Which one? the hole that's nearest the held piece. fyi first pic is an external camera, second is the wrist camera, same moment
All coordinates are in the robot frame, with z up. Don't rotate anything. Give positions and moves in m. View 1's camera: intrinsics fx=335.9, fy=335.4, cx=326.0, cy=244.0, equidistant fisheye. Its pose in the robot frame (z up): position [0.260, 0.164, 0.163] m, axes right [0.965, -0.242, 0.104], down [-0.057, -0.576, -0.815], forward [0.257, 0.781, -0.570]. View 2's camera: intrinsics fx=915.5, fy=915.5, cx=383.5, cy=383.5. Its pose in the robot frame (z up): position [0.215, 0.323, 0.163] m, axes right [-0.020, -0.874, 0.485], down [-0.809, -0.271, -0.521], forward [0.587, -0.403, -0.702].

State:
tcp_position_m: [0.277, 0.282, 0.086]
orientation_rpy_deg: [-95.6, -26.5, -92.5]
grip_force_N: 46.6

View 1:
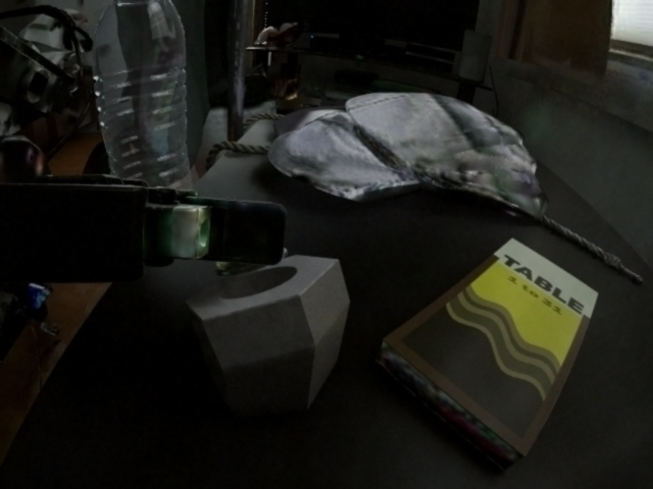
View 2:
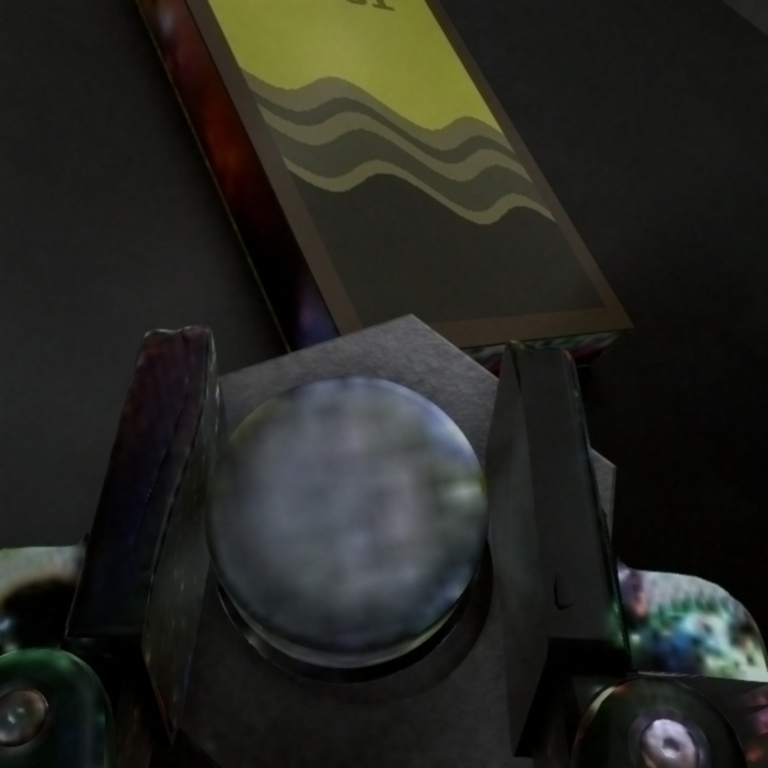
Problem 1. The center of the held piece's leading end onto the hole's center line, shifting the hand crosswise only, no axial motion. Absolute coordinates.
[0.277, 0.279, 0.087]
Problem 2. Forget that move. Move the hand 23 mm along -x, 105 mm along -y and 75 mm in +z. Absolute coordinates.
[0.254, 0.177, 0.161]
